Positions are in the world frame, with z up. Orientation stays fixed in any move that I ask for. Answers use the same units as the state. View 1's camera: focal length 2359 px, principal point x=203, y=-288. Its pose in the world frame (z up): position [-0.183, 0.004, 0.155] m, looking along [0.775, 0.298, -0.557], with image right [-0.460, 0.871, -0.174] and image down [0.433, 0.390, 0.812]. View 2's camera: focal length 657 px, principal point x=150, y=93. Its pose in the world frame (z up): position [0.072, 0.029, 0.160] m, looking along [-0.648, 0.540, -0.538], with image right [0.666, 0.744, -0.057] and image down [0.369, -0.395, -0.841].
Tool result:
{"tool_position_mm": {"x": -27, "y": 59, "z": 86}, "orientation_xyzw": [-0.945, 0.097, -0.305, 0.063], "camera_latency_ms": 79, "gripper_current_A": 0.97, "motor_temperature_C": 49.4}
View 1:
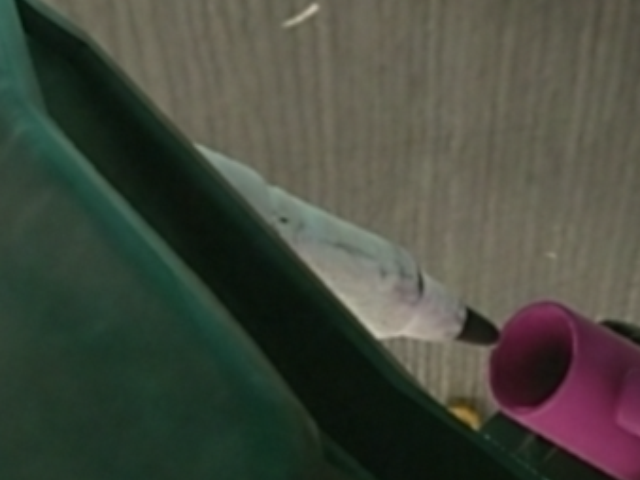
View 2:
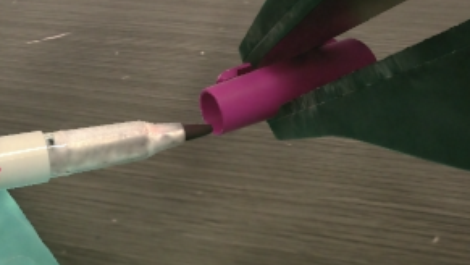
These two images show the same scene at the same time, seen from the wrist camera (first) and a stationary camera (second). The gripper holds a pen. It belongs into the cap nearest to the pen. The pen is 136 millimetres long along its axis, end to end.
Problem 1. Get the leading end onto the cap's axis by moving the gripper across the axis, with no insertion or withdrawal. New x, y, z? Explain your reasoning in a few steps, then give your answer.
Now at {"x": -27, "y": 59, "z": 86}
Move by {"x": -3, "y": 1, "z": 2}
x: -27 - 3 = -30
y: 59 + 1 = 60
z: 86 + 2 = 88
So: {"x": -30, "y": 60, "z": 88}
